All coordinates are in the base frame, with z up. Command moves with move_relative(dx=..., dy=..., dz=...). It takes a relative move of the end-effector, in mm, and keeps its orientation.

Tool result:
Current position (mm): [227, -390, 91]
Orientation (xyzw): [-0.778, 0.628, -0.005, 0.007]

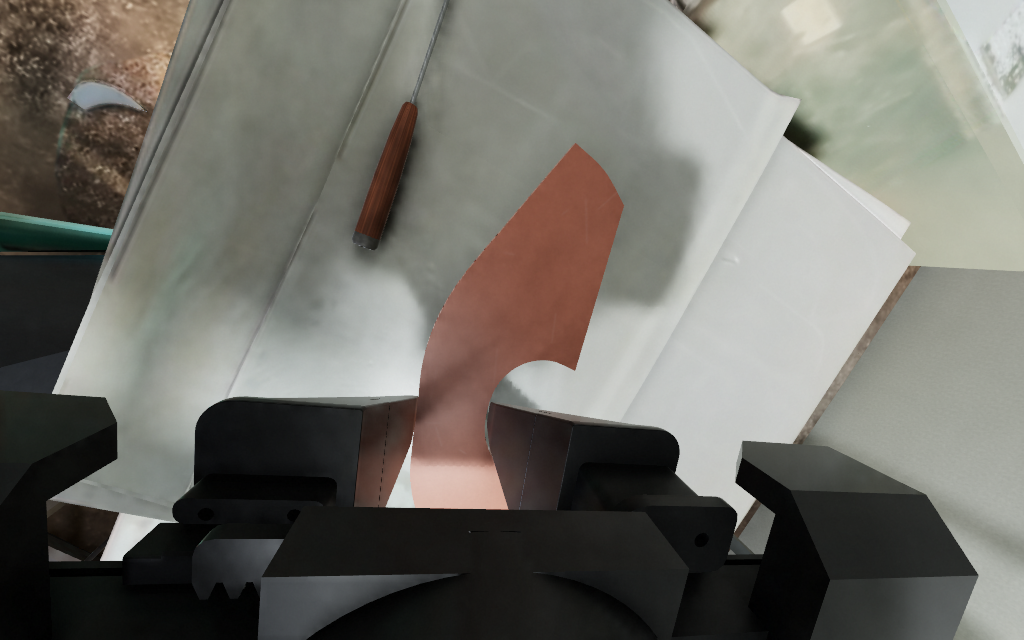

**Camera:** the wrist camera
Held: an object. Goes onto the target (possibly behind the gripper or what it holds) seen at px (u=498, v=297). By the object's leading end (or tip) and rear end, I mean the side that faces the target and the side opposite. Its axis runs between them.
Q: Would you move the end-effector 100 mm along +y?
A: move_relative(dx=0, dy=100, dz=0)
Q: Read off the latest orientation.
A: [-0.778, 0.628, -0.005, 0.007]
